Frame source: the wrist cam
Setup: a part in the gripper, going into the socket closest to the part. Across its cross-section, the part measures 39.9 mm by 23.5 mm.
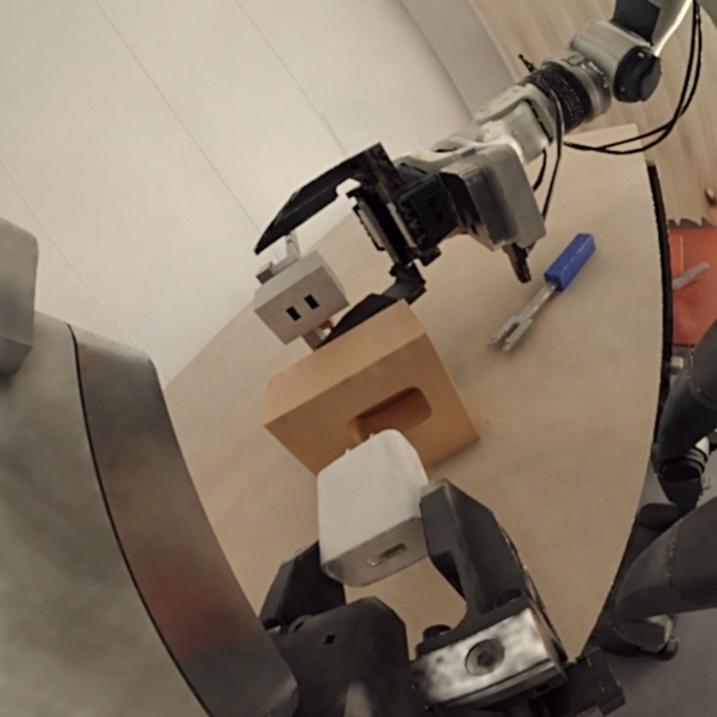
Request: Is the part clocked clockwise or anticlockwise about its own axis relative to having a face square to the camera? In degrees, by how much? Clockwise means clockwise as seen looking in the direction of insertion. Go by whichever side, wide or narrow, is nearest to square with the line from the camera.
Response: Anticlockwise, 27°
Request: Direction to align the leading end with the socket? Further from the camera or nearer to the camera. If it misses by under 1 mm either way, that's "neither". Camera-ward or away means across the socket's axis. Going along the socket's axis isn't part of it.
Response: Further
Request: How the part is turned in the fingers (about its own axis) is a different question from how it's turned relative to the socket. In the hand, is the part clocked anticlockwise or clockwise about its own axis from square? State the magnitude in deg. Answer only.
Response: Anticlockwise, 4°
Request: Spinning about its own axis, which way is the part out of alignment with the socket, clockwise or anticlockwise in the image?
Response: It's out anticlockwise.
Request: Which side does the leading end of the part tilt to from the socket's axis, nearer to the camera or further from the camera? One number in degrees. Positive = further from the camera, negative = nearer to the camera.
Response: 7
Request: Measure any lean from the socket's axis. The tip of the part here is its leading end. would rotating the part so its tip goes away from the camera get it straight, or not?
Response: no
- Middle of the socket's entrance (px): (390, 419)
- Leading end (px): (362, 444)
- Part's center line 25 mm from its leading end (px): (370, 482)
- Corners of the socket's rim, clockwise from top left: (340, 423), (416, 381), (436, 415), (366, 452)
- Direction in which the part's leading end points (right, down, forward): [-0.11, -0.39, 0.91]
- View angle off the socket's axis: 42°
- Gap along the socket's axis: 23.0 mm
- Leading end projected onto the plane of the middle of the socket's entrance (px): (355, 412)
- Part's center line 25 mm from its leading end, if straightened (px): (371, 487)
